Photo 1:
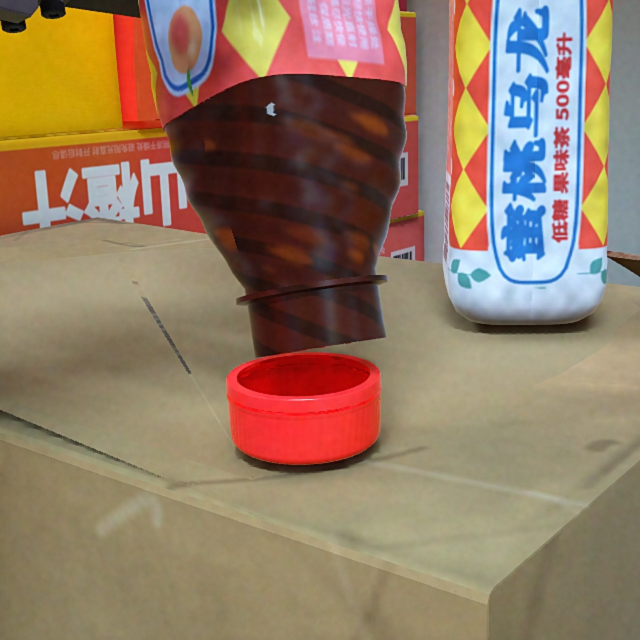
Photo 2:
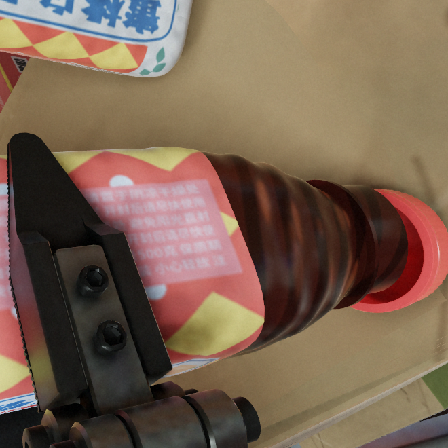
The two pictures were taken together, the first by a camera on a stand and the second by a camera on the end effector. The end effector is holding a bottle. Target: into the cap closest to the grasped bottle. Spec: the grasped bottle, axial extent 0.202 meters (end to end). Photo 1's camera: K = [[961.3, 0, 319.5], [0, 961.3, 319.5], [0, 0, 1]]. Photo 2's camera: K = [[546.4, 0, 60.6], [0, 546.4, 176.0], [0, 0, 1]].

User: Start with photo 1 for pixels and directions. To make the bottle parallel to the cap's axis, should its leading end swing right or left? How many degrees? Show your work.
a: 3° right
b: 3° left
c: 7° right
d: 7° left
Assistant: Leading end at [320, 347]
50 mm back along its center line: [290, 155]
If it were straight, that would be at [315, 149]
The difference has a component of 24.6 px left
At about 4.01 px/mm, that's 24.6 / 4.01 = 6.1 mm
Its back end leans asin(6.1 / 50) = 7° that way, so its leading end points right
Answer: d
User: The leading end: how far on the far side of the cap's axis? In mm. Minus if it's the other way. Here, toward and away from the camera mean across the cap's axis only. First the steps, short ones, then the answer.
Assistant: Photo 1: leading end at [320, 347], cap at [303, 374]
Photo 2: leading end at [358, 238], cap at [364, 250]
Let g be the gap along the axis, d the offset away from photo 1's camera, and s the offset to the right in photo 1
s ≈ 4.7 mm
In photo 1 it looks 6.7 mm out along the axis: 0.95 g + 0.31 d = 6.7
In photo 2 it looks 0.7 mm out along the axis: 0.42 g + 0.82 d - 0.38 s = 0.7
Solving: g = 7.3 mm, d = -0.7 mm
Answer: -0.7
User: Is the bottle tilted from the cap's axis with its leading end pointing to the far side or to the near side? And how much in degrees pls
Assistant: near side, 17°
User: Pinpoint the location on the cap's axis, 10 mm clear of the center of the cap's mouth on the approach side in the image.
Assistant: [302, 337]
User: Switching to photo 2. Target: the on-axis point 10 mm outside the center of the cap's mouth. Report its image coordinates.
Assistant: [349, 252]
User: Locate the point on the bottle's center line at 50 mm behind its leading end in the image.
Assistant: [223, 257]
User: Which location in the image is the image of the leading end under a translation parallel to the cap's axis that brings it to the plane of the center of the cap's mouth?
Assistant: [369, 236]
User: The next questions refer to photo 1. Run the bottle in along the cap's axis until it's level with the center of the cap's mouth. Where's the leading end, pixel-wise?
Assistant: [321, 374]
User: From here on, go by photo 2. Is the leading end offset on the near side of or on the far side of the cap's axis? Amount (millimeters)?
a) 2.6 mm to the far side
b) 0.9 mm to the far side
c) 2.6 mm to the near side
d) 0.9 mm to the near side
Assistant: c
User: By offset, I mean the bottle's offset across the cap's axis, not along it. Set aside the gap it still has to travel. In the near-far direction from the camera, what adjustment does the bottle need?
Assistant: Move it farther from the camera.
